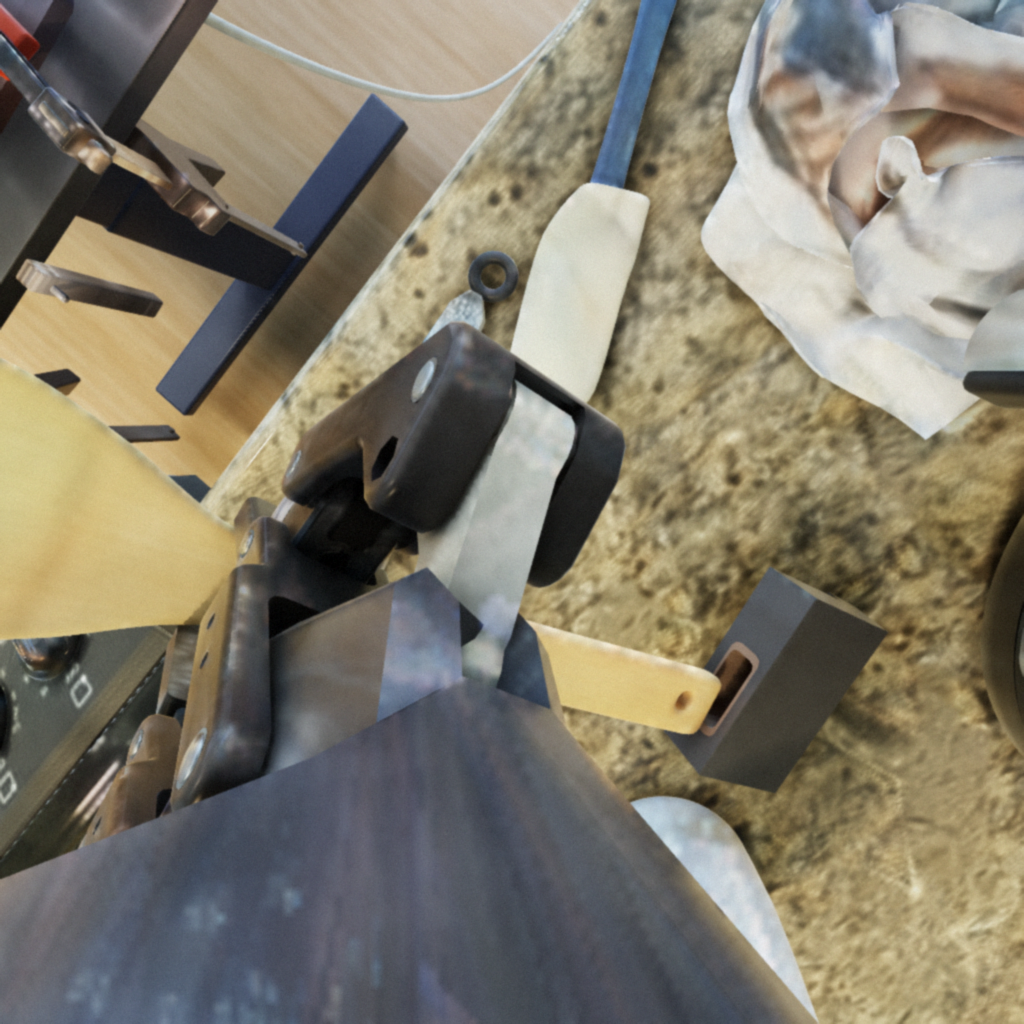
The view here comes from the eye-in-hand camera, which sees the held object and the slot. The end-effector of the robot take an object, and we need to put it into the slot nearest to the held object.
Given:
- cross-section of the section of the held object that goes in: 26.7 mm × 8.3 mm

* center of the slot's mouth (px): (722, 688)
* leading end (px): (704, 704)
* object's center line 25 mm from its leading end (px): (666, 694)
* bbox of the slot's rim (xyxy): [692, 646, 755, 731]
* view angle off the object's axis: 35°
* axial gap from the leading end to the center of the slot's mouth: 2 mm
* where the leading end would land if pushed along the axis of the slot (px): (708, 705)
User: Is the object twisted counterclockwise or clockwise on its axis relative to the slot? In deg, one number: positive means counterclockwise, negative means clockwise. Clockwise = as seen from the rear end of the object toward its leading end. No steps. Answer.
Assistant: +6
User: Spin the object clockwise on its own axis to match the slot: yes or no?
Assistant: yes
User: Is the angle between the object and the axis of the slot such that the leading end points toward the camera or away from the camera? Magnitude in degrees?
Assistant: 8° away
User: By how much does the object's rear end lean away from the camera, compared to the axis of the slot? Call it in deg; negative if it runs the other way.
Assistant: -8
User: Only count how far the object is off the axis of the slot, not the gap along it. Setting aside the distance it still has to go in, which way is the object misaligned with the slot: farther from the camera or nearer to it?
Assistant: Farther
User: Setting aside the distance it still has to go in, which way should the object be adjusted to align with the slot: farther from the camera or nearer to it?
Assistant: Nearer
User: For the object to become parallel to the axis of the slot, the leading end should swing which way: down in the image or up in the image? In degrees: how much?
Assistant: 1° down
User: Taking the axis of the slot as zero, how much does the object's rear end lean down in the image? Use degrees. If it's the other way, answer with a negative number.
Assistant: +1
